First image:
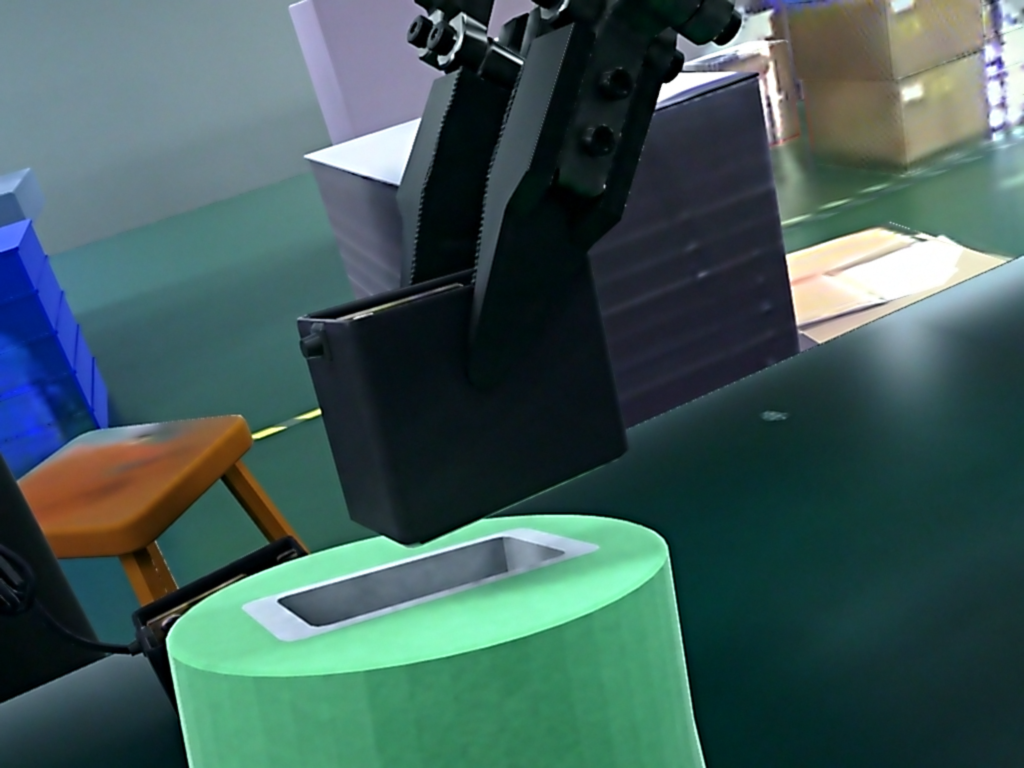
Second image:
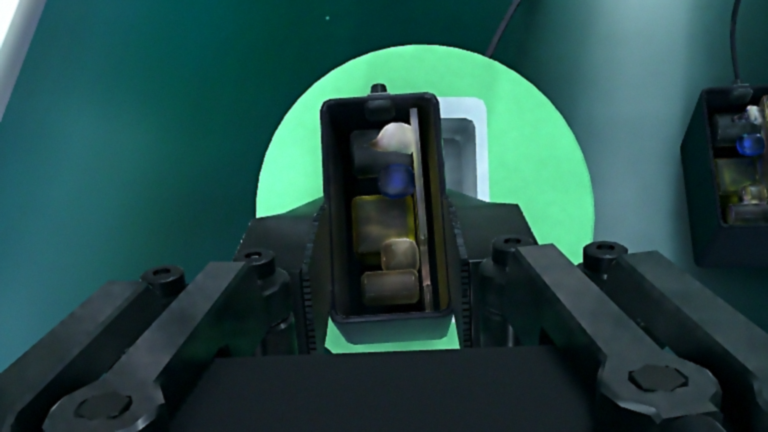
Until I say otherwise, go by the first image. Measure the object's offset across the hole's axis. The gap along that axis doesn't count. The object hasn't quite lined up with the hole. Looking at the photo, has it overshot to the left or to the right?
It has overshot to the right.
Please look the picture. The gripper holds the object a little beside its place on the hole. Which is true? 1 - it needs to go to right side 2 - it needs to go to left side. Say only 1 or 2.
2
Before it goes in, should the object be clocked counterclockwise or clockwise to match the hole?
clockwise
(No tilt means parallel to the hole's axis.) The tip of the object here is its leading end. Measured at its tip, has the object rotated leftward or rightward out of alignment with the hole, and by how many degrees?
Rightward, 4°
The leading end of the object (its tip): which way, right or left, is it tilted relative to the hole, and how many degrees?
Right, 4°
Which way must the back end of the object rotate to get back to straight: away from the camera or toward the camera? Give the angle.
Away from the camera, 8°
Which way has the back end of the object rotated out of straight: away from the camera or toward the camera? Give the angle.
Toward the camera, 8°
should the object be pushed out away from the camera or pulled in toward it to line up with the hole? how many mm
pushed out away from the camera, 5.9 mm
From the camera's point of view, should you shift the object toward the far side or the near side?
The far side
